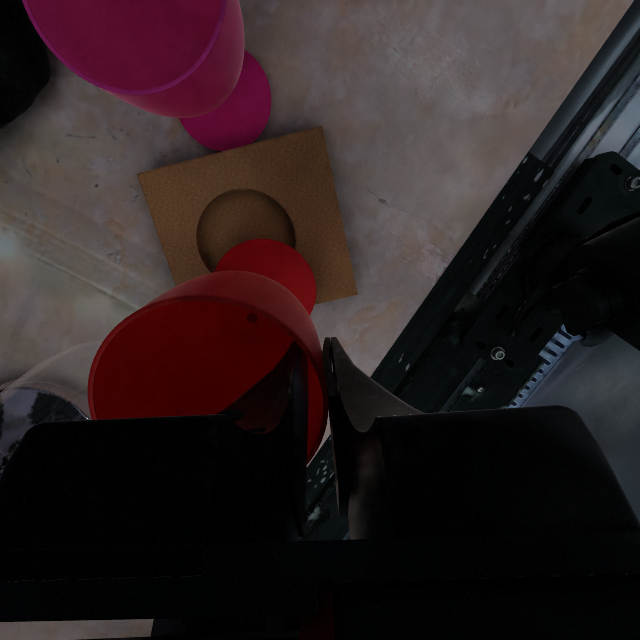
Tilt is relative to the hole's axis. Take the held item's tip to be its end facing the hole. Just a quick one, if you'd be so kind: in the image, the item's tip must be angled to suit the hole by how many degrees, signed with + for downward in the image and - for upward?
+3°
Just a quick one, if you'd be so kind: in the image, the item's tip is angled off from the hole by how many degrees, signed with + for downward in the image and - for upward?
-3°
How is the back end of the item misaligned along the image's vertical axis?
Tilted down
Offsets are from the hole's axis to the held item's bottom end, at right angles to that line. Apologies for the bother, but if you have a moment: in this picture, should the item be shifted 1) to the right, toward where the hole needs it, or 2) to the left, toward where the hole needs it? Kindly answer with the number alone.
2
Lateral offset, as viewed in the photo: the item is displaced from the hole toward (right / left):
Right
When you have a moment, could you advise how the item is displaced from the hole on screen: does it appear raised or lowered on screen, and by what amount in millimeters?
Lowered, 35.3 mm
